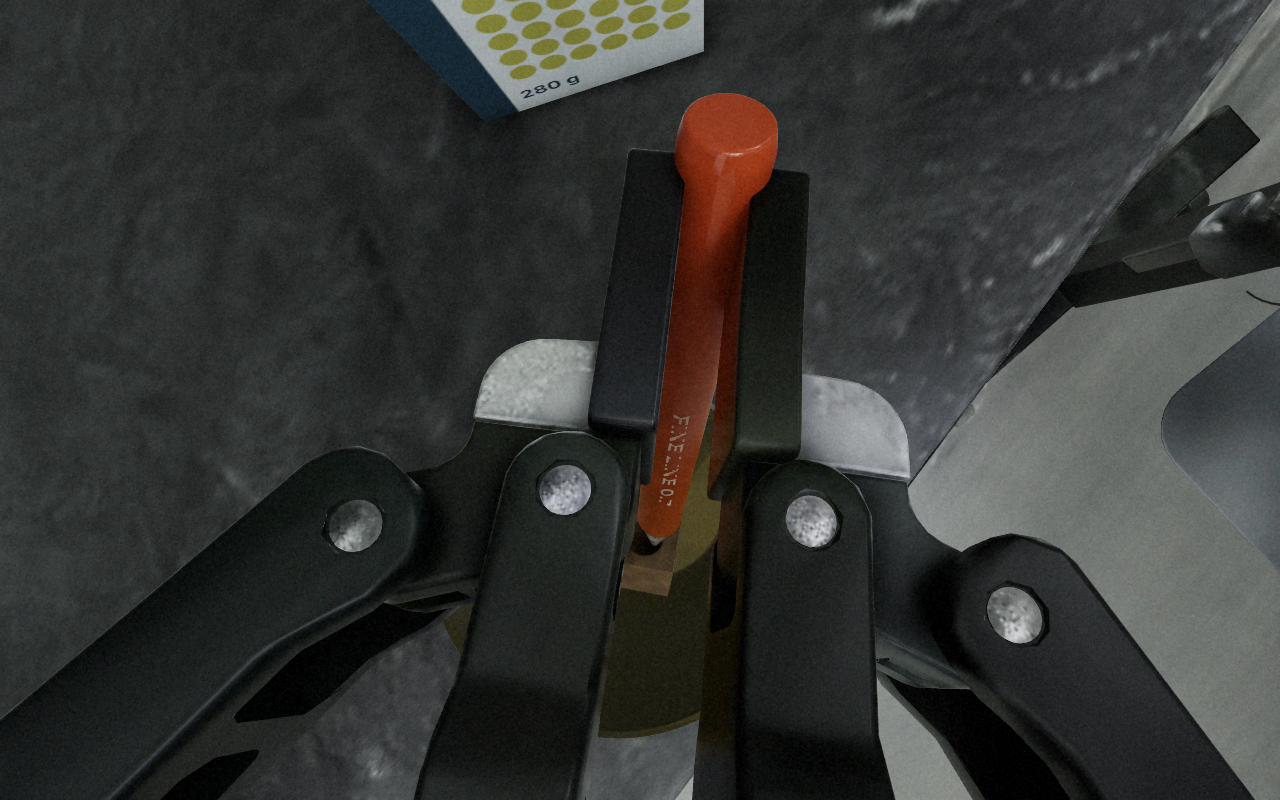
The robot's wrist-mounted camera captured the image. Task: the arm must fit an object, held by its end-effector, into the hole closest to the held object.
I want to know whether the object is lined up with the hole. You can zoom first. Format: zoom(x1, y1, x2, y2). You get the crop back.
zoom(570, 490, 700, 620)
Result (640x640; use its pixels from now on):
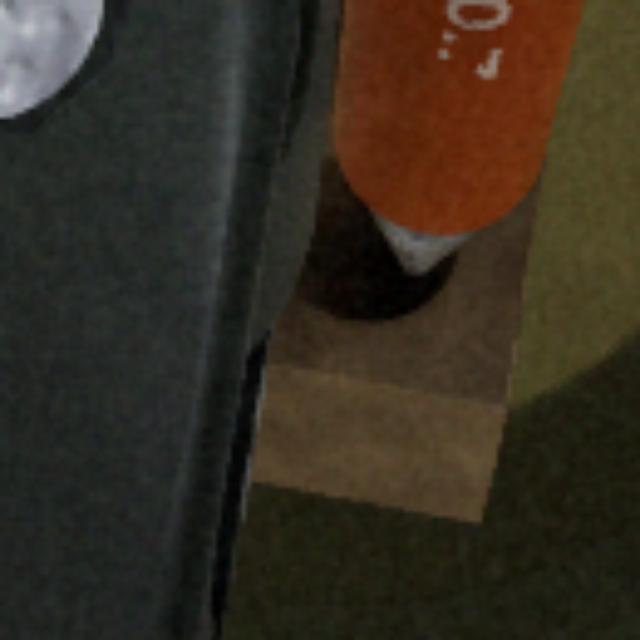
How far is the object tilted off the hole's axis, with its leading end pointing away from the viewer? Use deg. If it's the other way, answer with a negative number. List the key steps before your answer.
If it were straight, the object would be seen about 24° from end-on
It's seen about 19° from end-on
Its rear end leans 24 - 19 = 5° toward the viewer, so its leading end points away from the viewer
So: 5
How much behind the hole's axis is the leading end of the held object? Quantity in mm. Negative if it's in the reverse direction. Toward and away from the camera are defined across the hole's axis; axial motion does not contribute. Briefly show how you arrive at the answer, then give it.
Leading end at (415, 264), hole at (365, 231)
Gap along the axis ≈ 1.1 mm
Pushed straight in, it lands at (414, 271)
Its miss has a component of 32.0 px toward the viewer
Scale that way ≈ 14.87 px/mm
Offset = 32.0 / 14.87 = 2.2 mm
So: -2.2
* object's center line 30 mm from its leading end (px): (447, 84)
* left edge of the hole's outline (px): (270, 217)
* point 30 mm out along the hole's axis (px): (393, 6)
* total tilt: 5°
